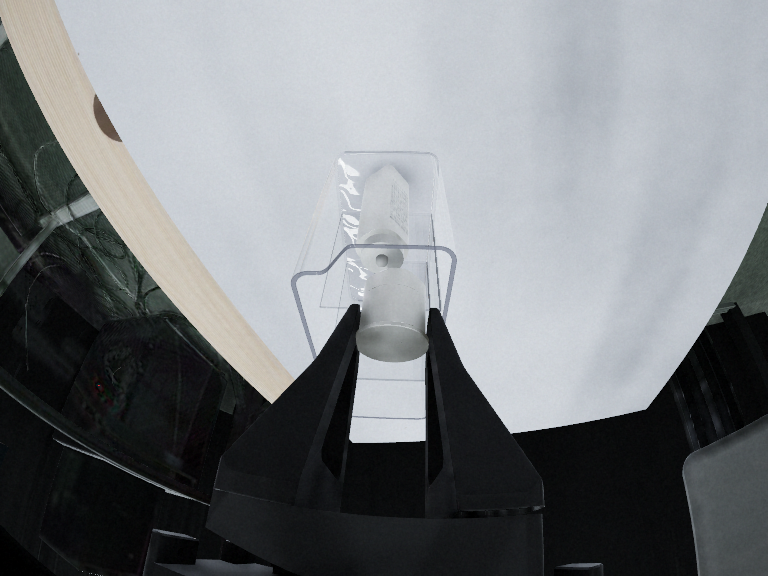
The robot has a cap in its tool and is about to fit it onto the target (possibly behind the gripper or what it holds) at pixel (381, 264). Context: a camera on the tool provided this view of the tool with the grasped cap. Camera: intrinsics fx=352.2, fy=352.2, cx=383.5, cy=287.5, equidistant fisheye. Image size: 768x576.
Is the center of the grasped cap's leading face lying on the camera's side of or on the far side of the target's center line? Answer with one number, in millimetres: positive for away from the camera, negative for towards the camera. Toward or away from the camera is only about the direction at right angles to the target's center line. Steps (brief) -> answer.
Leading end at (395, 288), target at (381, 264)
Gap along the axis ≈ 15.5 mm
Pushed straight on, it lands at (396, 261)
Its miss has a component of 3.9 px towards the camera
Scale that way ≈ 1.7 px/mm
Offset = 3.9 / 1.7 = 2.3 mm
Answer: -2.3
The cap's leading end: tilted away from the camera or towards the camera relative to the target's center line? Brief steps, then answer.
If it were straight, the cap would be seen about 47° from end-on
It's seen about 51° from end-on
Its rear end leans 51 - 47 = 4° away from the camera, so its leading end points towards the camera
Answer: Towards
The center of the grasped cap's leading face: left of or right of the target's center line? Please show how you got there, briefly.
Leading end at (395, 288), target at (381, 264)
Gap along the axis ≈ 15.5 mm
Pushed straight on, it lands at (396, 261)
Its miss has a component of 14.3 px right
Scale that way ≈ 2.32 px/mm
Offset = 14.3 / 2.32 = 6.2 mm
Answer: Right
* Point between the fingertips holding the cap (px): (394, 315)
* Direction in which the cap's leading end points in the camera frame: [0.07, -0.78, 0.63]
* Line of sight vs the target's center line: 43 degrees
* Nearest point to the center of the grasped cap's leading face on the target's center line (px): (379, 291)
